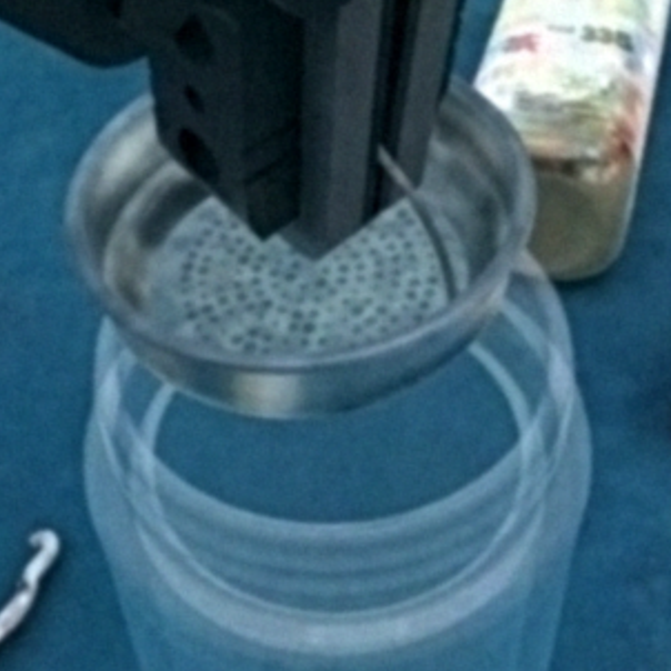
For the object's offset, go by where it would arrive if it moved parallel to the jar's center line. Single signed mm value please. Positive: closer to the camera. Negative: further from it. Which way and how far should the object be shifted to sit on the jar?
1.8

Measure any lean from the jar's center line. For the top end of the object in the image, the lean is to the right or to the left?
left

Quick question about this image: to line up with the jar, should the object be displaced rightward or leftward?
It should be displaced rightward.

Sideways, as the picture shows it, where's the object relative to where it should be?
Too far left

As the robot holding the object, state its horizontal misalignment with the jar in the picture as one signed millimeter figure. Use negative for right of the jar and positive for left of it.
+2.5 mm
